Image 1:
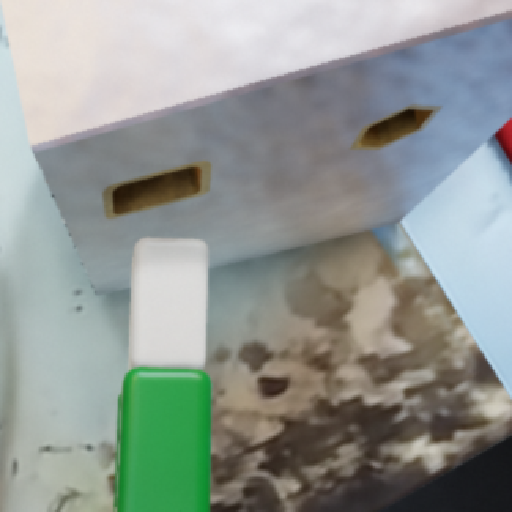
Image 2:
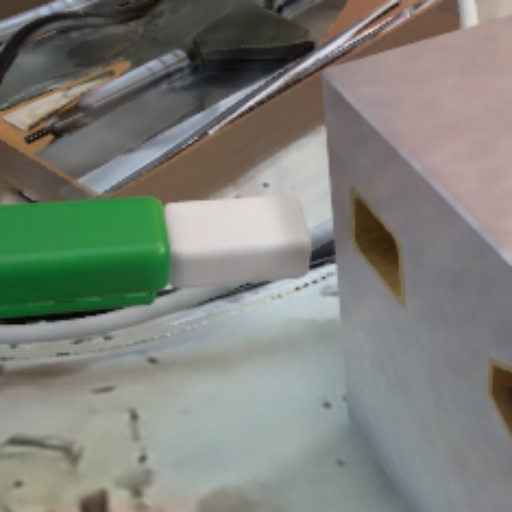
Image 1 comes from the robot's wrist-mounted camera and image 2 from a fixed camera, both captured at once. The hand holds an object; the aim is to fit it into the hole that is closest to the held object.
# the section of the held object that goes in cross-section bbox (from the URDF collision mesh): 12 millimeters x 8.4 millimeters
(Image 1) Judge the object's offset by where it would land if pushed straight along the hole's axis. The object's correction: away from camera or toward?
Away from the camera.
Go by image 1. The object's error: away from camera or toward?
Toward the camera.
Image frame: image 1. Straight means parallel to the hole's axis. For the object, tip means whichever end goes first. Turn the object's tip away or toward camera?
toward
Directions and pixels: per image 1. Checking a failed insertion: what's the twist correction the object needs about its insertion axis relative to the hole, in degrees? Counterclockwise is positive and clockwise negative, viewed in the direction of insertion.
7°
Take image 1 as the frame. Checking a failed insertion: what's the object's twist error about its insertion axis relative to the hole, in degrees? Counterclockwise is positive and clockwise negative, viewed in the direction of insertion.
-7°
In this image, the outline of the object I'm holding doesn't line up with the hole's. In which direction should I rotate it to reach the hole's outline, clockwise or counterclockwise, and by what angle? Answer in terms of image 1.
Counterclockwise, 7°.
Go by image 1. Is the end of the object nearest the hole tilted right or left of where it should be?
right
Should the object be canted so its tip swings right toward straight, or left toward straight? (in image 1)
Left
